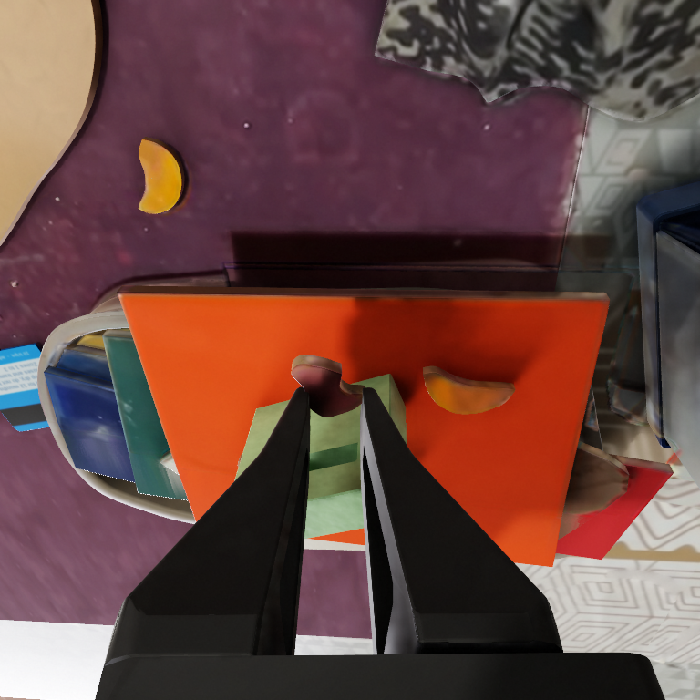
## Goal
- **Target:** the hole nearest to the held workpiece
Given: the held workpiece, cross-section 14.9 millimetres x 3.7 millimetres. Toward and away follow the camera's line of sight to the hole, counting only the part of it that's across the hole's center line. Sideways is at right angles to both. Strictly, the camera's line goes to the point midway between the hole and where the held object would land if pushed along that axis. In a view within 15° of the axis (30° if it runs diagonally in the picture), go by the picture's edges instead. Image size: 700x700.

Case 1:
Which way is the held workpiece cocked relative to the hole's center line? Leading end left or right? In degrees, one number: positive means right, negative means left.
11

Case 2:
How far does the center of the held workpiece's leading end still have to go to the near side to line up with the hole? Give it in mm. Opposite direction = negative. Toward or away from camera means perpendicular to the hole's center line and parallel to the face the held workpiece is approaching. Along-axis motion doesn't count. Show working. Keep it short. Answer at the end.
Leading end at (345, 407), hole at (328, 458)
Gap along the axis ≈ 20.8 mm
Pushed straight in, it lands at (373, 459)
Its miss has a component of 23.7 px to the near side
Scale that way ≈ 2.33 px/mm
Offset = 23.7 / 2.33 = 10.2 mm
Answer: -10.2

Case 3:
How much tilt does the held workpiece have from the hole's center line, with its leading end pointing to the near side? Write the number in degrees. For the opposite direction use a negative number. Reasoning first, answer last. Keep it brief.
If it were straight, the held workpiece would be seen about 53° from end-on
It's seen about 47° from end-on
Its rear end leans 53 - 47 = 6° to the near side, so its leading end points to the far side
Answer: -6

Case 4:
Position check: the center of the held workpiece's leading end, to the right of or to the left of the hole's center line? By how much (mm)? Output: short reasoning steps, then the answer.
Leading end at (345, 407), hole at (328, 458)
Gap along the axis ≈ 20.8 mm
Pushed straight in, it lands at (373, 459)
Its miss has a component of 38.1 px right
Scale that way ≈ 3.45 px/mm
Offset = 38.1 / 3.45 = 11.0 mm
Answer: 11.0 mm right

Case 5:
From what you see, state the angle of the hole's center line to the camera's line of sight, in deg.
49

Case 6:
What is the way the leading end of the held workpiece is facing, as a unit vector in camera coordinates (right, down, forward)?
[0.49, 0.61, 0.63]

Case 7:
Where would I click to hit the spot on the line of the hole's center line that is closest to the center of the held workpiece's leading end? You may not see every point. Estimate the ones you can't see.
(299, 408)

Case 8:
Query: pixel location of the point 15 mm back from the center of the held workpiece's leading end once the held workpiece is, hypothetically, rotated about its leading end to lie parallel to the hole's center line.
(323, 365)
